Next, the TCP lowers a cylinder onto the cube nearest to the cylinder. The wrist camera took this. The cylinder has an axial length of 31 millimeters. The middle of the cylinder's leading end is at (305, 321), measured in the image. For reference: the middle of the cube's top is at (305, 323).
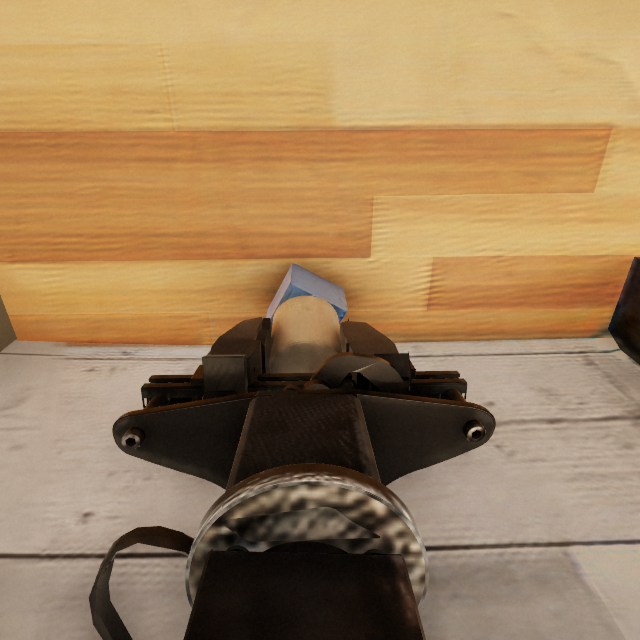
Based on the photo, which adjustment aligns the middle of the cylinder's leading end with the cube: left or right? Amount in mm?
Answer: 0 mm
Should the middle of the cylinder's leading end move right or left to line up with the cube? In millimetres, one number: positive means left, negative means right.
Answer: 0
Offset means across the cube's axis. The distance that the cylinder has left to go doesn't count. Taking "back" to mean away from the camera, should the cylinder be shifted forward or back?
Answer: back
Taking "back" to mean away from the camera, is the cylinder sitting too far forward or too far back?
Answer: too far forward
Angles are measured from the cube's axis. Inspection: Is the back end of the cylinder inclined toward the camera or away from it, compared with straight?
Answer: The back end is inclined 11° away from the camera.
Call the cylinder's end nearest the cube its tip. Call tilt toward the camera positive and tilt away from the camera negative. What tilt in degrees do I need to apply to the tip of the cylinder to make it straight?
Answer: -11°
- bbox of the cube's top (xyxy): [263, 283, 348, 359]
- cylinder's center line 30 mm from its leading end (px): (306, 369)
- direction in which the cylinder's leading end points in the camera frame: [-0.03, -0.61, 0.79]
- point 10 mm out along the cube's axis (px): (305, 333)
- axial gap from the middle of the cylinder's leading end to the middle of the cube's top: 7 mm
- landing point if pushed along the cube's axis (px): (305, 314)
